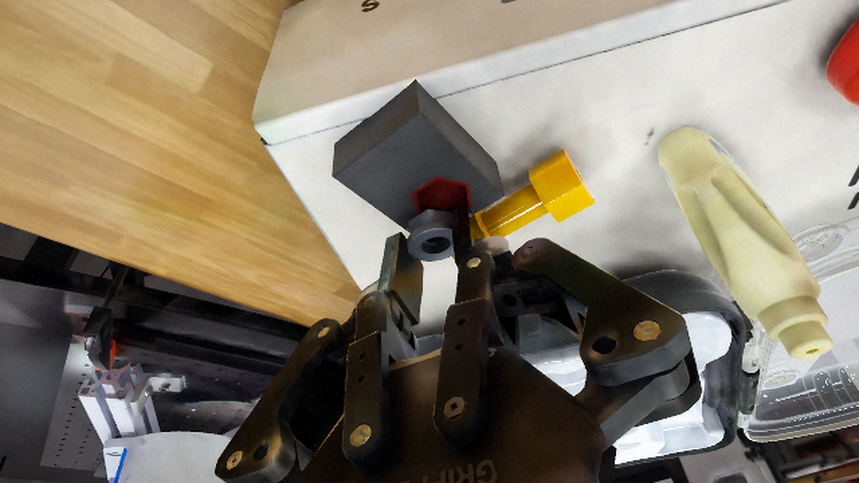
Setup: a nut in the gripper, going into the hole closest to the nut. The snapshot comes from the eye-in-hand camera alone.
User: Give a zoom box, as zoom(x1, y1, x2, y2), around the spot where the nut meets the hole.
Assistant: zoom(330, 130, 470, 270)
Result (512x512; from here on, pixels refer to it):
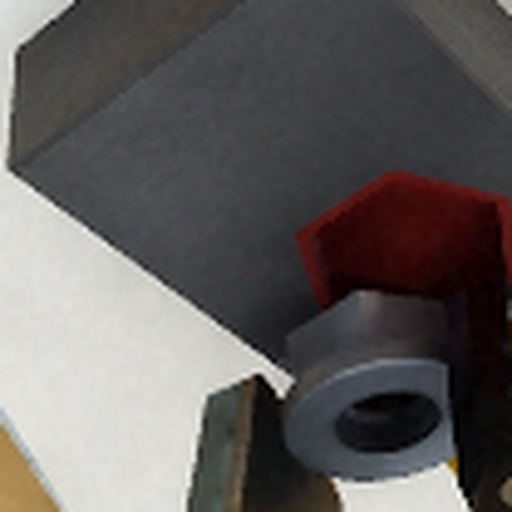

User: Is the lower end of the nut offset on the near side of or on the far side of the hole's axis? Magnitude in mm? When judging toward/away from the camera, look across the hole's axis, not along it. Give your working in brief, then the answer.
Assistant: Leading end at [371, 343], hole at [410, 259]
Gap along the axis ≈ 4.0 mm
Pushed straight in, it lands at [368, 318]
Its miss has a component of 53.1 px to the far side
Scale that way ≈ 5.95 px/mm
Offset = 53.1 / 5.95 = 8.9 mm
Answer: 8.9 mm to the far side
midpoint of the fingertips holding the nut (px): [390, 394]
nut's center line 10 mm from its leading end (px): [384, 411]
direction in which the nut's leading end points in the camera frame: [-0.16, -0.80, 0.57]
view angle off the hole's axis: 45°
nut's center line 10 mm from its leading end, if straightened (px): [377, 407]
